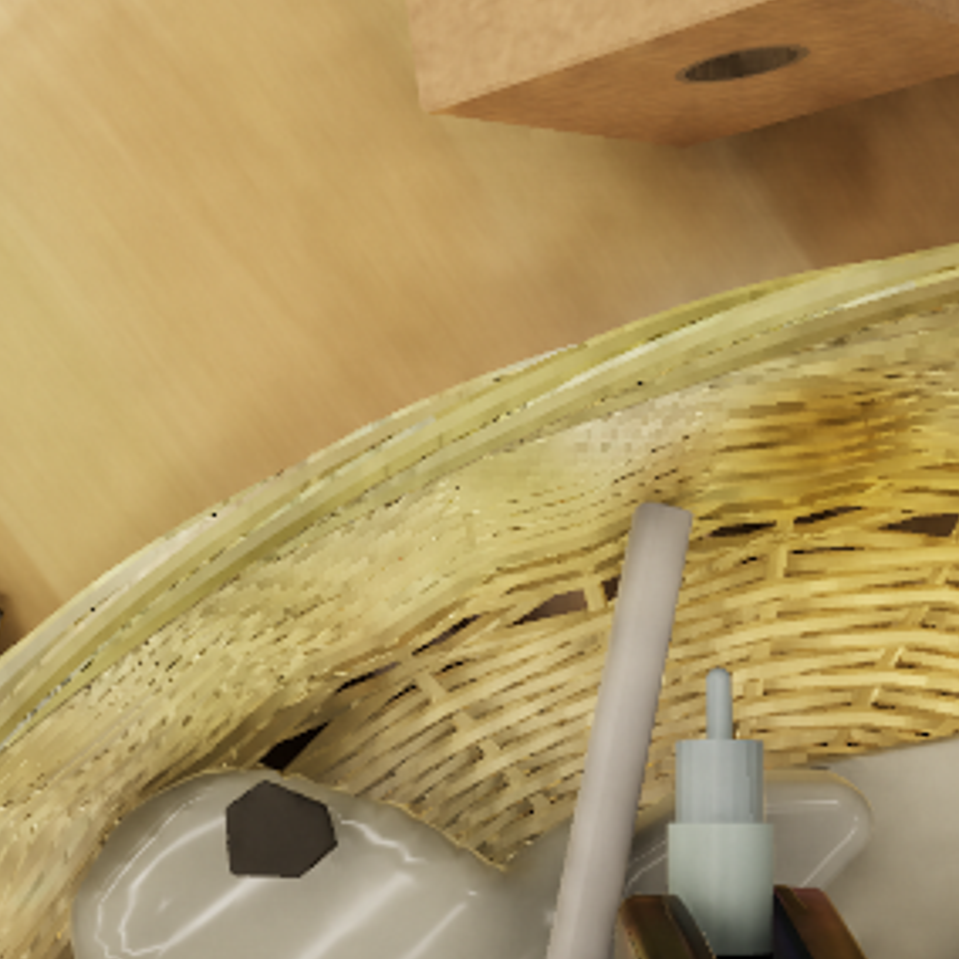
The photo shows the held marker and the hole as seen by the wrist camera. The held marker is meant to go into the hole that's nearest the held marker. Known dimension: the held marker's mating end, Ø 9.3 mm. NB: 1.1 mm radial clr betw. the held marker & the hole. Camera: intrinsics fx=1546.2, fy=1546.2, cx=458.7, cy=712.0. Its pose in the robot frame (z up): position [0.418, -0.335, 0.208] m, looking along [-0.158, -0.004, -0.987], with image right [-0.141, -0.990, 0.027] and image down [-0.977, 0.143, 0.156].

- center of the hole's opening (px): [741, 64]
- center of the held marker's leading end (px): [718, 667]
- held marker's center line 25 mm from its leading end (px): [721, 901]
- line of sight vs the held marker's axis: 84°
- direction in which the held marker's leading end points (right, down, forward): [0.00, -1.00, 0.08]
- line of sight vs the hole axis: 78°
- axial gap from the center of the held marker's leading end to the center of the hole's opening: 61 mm
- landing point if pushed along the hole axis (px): [649, 74]
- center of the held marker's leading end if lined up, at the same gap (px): [804, 652]
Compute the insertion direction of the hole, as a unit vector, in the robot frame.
[1.00, 0.00, 0.00]
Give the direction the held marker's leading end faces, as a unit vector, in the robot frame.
[0.96, -0.15, -0.23]
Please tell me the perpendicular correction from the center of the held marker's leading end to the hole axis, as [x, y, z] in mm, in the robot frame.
[0.0, -9.7, -1.5]
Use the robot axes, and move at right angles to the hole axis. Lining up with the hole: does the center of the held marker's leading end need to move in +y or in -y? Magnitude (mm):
-y, 10 mm
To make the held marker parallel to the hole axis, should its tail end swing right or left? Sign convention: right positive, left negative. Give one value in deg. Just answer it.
6
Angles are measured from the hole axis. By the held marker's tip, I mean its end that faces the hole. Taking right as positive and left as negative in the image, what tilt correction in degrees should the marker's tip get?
-6°
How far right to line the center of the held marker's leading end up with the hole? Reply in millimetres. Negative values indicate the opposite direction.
9
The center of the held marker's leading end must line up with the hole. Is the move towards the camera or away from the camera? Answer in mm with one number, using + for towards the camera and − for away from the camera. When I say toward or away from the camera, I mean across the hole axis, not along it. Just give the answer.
-3
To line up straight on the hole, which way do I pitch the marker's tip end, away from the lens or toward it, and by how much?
Toward the lens, 15°
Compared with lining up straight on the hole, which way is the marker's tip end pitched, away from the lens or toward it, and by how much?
Away from the lens, 15°
